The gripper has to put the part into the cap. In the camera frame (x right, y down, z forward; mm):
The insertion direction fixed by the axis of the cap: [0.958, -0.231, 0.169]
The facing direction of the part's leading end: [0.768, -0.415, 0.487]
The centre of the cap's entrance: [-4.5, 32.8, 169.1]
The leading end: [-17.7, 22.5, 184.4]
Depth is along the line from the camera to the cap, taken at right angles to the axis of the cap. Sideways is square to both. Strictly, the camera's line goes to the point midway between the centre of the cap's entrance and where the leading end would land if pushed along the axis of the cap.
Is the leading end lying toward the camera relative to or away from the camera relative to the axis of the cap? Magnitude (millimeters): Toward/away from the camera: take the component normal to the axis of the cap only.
Away, 14.9 mm
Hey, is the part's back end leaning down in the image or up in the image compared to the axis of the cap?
Down
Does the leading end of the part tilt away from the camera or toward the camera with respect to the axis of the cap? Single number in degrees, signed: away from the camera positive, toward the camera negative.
18
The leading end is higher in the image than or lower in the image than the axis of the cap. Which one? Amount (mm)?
Higher, 15.3 mm
